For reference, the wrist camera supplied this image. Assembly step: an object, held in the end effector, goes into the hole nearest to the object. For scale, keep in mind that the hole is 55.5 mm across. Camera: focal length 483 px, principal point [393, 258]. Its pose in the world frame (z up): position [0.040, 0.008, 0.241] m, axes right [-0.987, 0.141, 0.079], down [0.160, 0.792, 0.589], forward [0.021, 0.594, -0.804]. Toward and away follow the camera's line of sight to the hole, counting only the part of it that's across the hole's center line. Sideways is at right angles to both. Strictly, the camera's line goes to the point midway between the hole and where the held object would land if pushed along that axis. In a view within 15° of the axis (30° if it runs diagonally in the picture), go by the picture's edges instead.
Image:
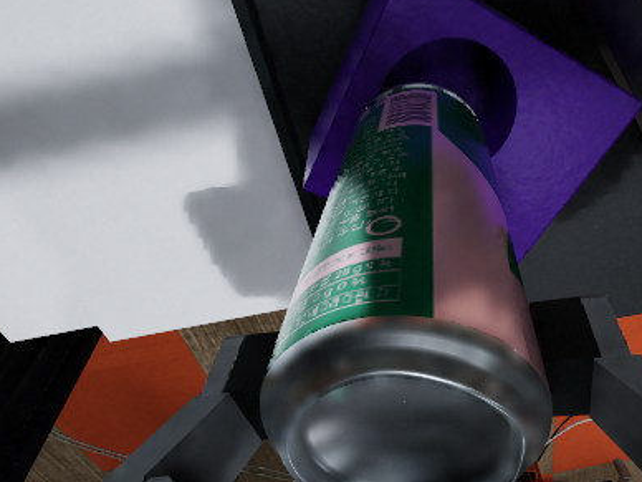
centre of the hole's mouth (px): [446, 114]
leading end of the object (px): [417, 148]
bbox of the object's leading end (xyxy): [352, 81, 484, 206]
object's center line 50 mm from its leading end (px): [414, 212]
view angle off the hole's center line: 22.2 degrees
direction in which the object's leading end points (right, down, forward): [0.06, -0.57, 0.82]
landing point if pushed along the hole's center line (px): [416, 143]
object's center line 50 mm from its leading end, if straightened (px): [436, 214]

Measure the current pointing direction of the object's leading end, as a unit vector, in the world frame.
[-0.13, 0.04, -0.99]

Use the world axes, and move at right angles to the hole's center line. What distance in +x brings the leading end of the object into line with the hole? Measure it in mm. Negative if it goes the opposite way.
-13.2

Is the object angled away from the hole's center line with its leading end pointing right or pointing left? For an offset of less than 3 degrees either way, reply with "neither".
right

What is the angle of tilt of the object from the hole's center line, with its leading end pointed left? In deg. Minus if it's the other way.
-7.0

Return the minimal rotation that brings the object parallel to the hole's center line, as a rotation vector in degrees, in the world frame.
[-2, -8, 0]

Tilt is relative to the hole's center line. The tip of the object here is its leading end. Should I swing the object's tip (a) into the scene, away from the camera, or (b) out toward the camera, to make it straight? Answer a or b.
b

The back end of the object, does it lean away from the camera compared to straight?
No

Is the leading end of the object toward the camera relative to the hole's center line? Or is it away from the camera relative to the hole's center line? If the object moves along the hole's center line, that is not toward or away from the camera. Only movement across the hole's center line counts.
away

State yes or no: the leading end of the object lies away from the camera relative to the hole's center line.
yes
